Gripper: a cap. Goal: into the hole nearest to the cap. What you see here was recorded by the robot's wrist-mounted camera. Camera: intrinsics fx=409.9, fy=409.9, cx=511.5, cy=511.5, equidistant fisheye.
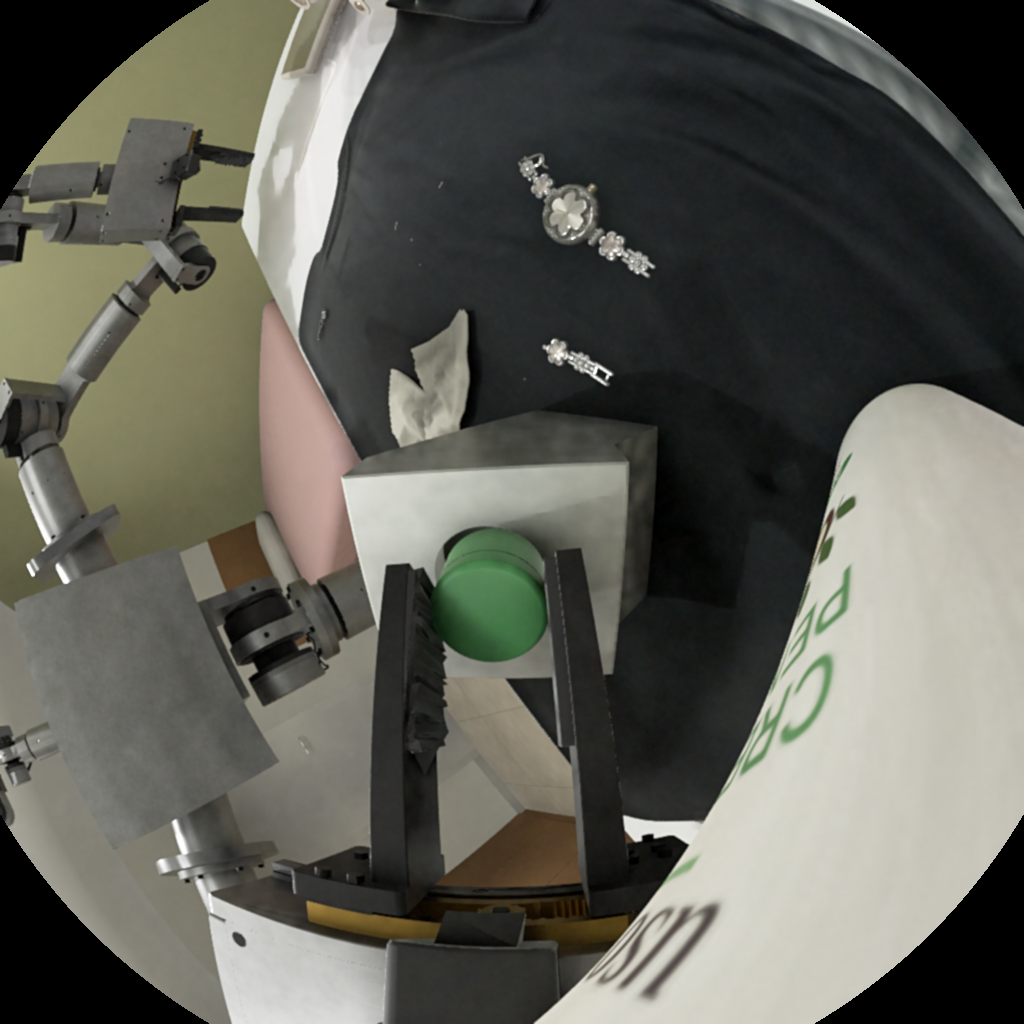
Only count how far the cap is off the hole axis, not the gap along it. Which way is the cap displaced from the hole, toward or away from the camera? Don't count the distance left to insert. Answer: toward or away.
toward

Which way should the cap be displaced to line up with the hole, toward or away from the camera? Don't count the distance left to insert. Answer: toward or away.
away

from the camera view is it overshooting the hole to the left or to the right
to the right

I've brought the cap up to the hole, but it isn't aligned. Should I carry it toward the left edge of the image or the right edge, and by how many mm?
The left edge, 2 mm

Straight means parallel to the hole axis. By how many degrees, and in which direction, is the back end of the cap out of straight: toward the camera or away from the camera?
6°, toward the camera

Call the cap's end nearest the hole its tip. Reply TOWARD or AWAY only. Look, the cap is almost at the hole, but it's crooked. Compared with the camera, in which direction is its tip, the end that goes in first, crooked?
AWAY

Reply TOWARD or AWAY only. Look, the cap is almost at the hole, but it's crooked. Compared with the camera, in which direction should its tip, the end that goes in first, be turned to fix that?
TOWARD
